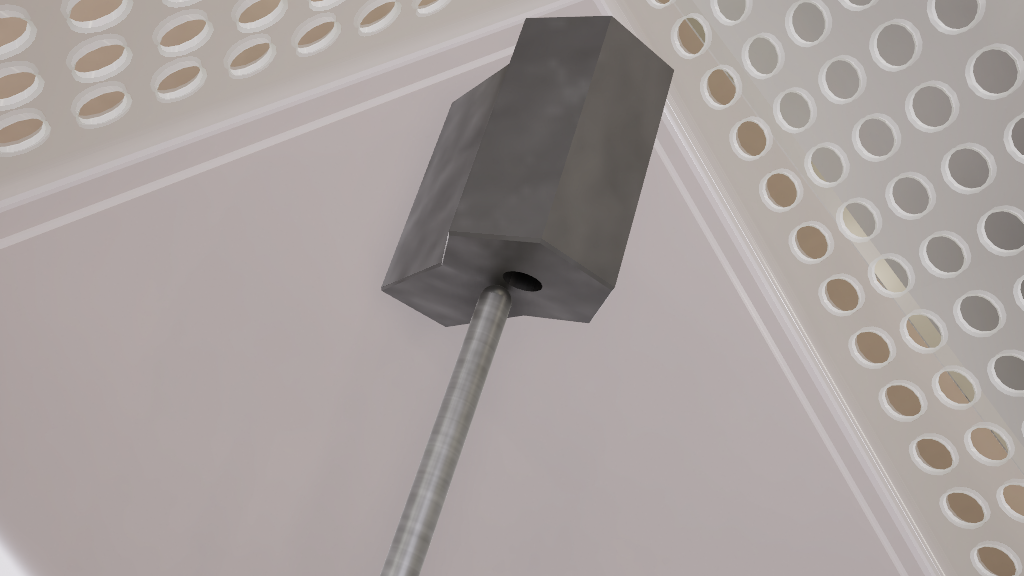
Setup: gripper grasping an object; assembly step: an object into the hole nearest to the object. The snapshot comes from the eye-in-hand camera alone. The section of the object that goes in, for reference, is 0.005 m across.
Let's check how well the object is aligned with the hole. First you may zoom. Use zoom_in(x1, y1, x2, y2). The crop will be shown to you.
zoom_in(380, 200, 630, 450)
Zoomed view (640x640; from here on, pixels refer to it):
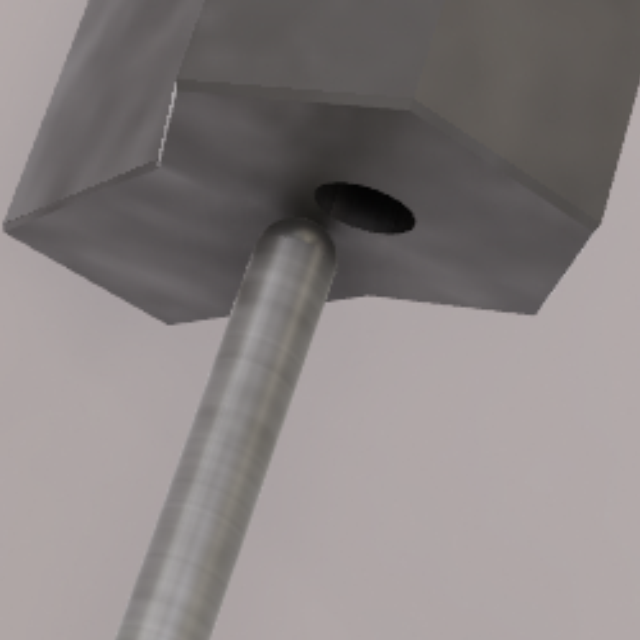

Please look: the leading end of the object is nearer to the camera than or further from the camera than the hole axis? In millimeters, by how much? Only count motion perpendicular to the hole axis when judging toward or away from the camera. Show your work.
Leading end at [307, 222], hole at [364, 208]
Gap along the axis ≈ 0.1 mm
Pushed straight in, it lands at [308, 221]
Its miss has a component of 29.2 px further from the camera
Scale that way ≈ 6.81 px/mm
Offset = 29.2 / 6.81 = 4.3 mm
So: further, 4.3 mm

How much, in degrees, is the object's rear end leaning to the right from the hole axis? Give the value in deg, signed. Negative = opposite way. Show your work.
Leading end at [307, 222]
20 mm back along its center line: [199, 533]
If it were straight, that would be at [205, 536]
The difference has a component of 6.0 px to the left
At about 17.93 px/mm, that's 6.0 / 17.93 = 0.3 mm
Its rear end leans asin(0.3 / 20) = 1° that way, so its leading end points to the right
So: -1

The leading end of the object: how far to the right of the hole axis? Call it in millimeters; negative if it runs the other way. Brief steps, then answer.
Leading end at [307, 222], hole at [364, 208]
Gap along the axis ≈ 0.1 mm
Pushed straight in, it lands at [308, 221]
Its miss has a component of 49.8 px to the left
Scale that way ≈ 17.17 px/mm
Offset = 49.8 / 17.17 = 2.9 mm
So: -2.9
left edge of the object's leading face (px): [271, 210]
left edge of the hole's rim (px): [314, 192]
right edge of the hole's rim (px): [415, 225]
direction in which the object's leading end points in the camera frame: [0.30, -0.87, 0.40]
